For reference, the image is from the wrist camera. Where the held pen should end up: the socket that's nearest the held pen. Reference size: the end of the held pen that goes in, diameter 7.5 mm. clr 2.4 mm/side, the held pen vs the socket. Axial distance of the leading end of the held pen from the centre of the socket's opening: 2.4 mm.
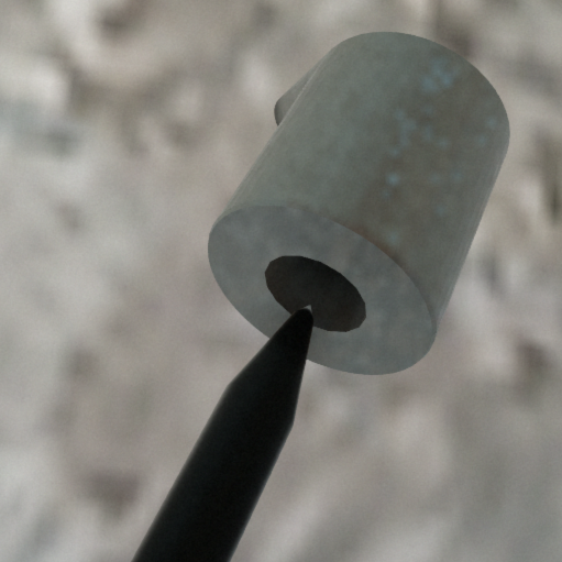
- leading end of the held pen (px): (310, 304)
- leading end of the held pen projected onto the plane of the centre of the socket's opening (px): (318, 287)
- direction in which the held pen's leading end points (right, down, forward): [0.42, -0.56, 0.71]
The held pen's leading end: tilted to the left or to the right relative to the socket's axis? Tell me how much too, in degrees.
left, 0.5°
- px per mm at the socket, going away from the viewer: 5.0
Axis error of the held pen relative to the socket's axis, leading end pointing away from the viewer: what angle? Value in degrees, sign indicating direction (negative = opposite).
3.5
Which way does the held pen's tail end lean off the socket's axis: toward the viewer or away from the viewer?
toward
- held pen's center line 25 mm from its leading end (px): (207, 508)
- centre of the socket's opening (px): (314, 294)
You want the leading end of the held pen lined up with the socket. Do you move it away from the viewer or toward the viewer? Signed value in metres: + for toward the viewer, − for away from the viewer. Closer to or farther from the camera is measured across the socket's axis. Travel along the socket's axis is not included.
-0.002
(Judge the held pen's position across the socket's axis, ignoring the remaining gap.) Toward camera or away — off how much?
2 mm toward the camera.
